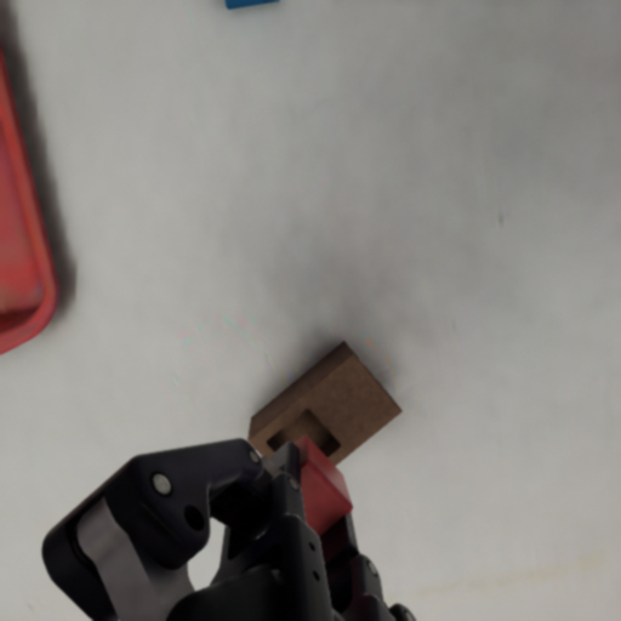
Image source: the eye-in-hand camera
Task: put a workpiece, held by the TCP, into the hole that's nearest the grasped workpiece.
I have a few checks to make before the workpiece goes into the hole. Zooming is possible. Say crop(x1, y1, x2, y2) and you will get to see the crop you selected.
crop(170, 360, 380, 570)
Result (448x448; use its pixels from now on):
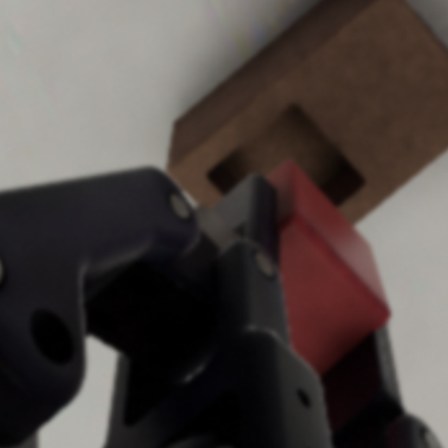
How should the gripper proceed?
Tilt the workpiece's back end 5° further from the camera, pivoting on its leading end. Move the workpiece 0.0025 m to the right and 0.0027 m nearer to the camera. Then push it straight in.
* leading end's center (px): [283, 243]
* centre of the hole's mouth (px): [286, 178]
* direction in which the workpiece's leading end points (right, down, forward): [-0.06, -0.06, 1.00]
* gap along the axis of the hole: 0.0241 m
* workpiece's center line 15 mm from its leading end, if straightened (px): [288, 283]
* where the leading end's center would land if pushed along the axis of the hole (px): [278, 189]
